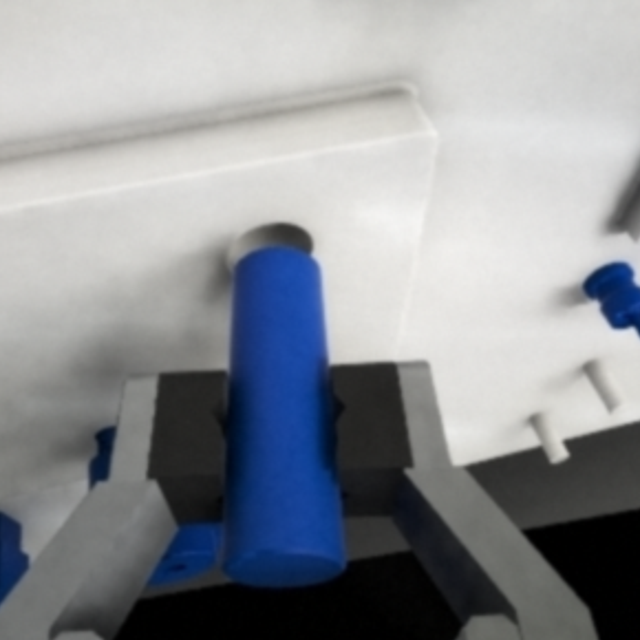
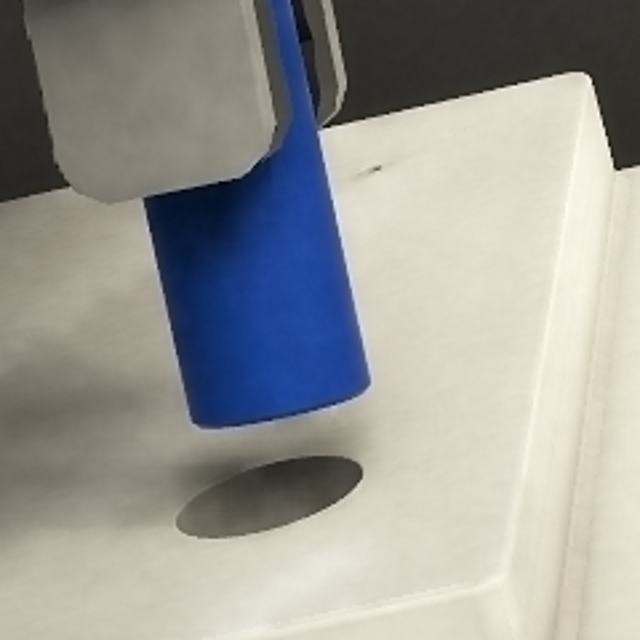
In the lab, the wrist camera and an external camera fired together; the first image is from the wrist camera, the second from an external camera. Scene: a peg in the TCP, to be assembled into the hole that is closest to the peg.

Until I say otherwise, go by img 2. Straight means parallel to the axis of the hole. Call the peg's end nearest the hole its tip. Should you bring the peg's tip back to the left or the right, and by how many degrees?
The right, 4°
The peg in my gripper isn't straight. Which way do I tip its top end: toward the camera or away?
Toward the camera.
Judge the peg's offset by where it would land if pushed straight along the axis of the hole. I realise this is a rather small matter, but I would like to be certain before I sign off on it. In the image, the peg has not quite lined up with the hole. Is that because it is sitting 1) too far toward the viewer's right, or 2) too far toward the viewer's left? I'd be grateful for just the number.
1
